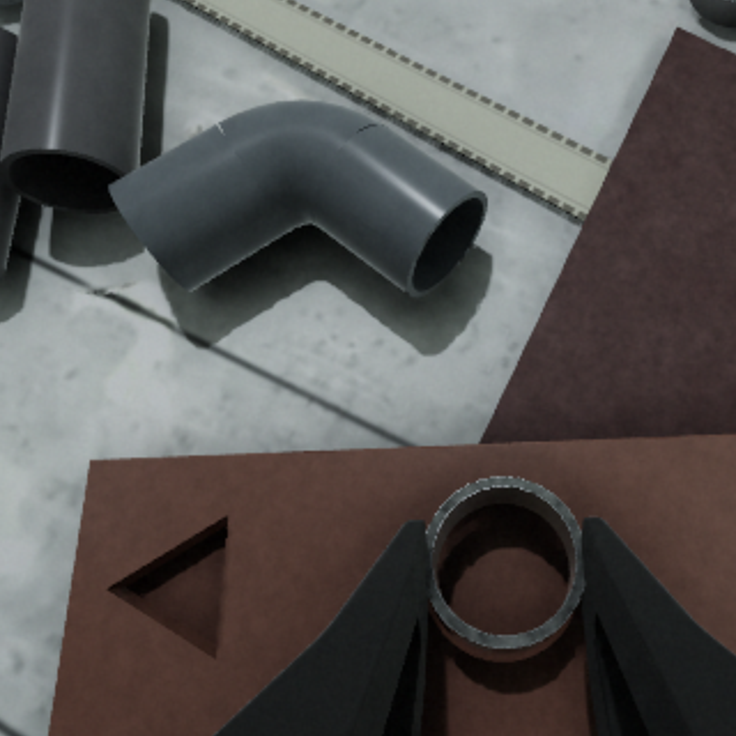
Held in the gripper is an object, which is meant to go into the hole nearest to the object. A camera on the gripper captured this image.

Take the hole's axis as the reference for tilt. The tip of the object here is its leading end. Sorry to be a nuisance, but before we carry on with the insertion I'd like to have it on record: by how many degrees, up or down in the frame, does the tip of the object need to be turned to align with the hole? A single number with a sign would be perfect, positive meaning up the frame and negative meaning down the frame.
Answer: +11.1°

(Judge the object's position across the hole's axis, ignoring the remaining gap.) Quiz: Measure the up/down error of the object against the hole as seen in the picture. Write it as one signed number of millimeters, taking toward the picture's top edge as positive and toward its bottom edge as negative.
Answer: +1.0 mm
